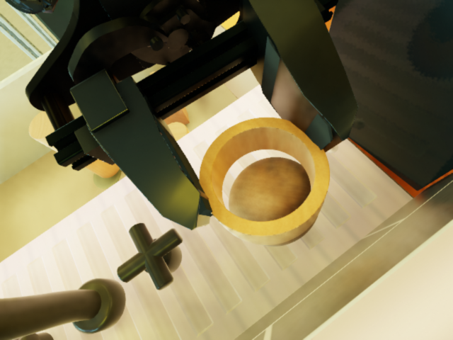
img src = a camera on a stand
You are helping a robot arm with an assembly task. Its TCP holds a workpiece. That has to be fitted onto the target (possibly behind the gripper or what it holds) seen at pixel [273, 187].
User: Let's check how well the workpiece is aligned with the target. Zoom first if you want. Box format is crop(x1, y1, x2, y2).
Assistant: crop(170, 100, 330, 260)
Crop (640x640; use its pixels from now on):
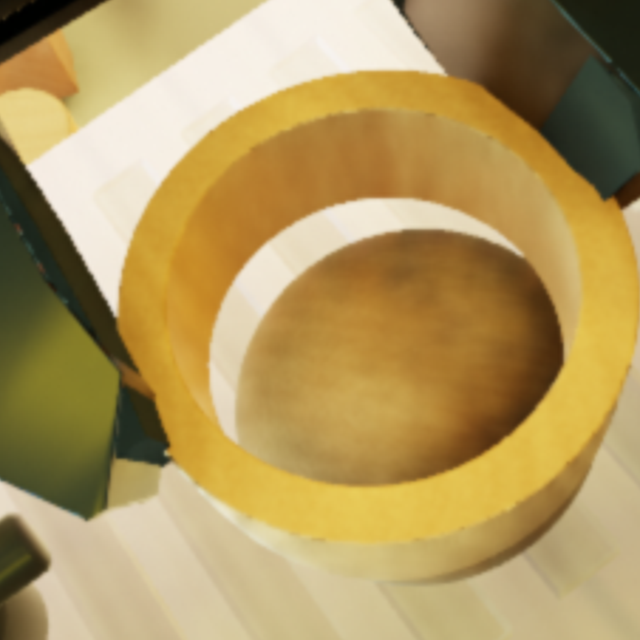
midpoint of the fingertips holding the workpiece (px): (416, 340)

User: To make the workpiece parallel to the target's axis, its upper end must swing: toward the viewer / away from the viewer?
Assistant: toward

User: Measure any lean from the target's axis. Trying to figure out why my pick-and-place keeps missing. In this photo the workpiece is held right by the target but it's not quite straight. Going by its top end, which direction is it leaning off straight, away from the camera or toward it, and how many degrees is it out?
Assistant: Away from the camera, 3°
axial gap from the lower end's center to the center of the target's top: 7.8 mm

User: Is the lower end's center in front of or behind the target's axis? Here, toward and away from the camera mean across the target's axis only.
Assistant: in front
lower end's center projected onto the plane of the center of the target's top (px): (383, 376)
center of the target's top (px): (415, 349)
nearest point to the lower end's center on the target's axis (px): (414, 323)
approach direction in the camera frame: [0.18, 0.37, 0.91]

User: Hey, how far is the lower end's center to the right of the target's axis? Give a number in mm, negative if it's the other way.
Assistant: -3.3

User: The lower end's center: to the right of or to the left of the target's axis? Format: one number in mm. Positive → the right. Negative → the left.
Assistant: -3.3
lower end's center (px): (380, 352)

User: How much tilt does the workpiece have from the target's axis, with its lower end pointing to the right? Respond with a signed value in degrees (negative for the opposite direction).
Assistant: 2

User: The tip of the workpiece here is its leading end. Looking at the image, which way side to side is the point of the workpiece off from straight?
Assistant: Right
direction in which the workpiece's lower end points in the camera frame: [0.21, 0.42, 0.88]
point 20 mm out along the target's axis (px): (411, 272)
